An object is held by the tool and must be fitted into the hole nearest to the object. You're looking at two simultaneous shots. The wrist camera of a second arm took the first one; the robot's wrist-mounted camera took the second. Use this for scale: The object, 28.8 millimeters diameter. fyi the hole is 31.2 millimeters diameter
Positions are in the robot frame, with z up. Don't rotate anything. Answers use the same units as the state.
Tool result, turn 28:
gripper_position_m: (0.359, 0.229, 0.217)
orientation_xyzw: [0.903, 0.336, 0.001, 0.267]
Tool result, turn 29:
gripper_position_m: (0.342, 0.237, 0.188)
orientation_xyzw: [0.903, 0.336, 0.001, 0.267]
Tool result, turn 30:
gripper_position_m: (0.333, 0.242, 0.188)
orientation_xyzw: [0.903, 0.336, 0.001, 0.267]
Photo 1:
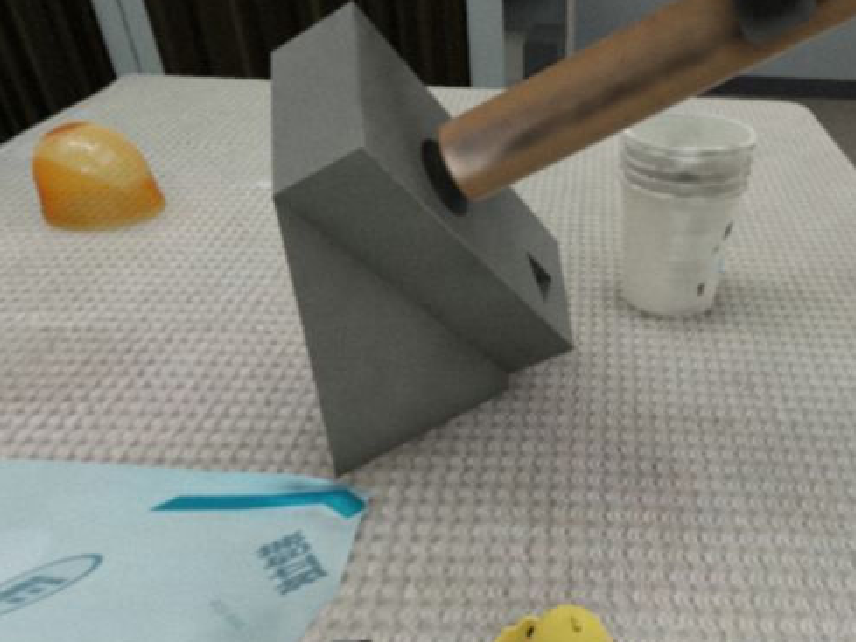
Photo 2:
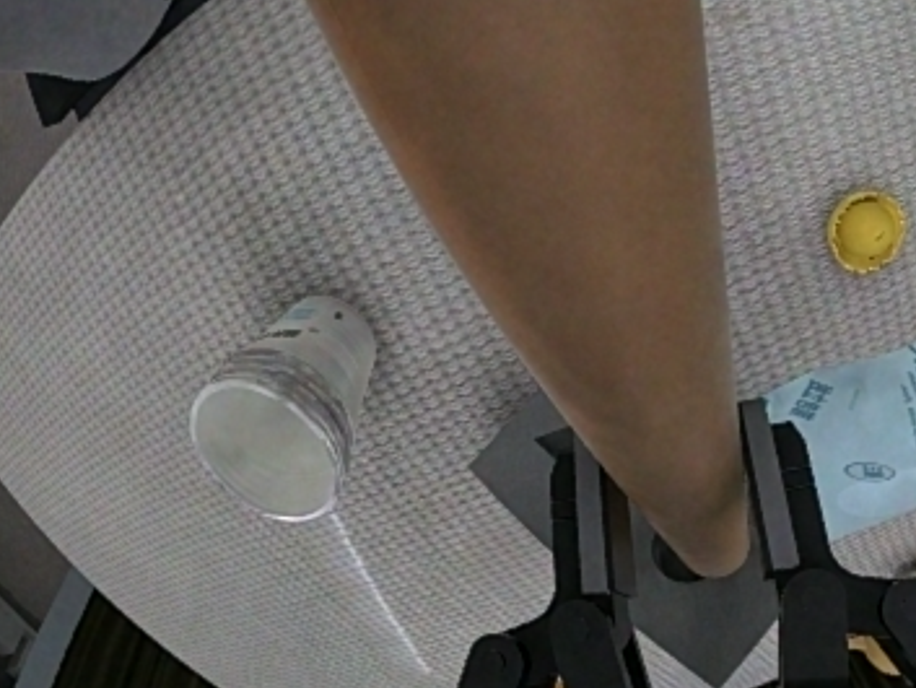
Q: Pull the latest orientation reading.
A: [0.903, 0.336, 0.001, 0.267]
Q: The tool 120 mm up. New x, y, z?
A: (0.333, 0.242, 0.308)
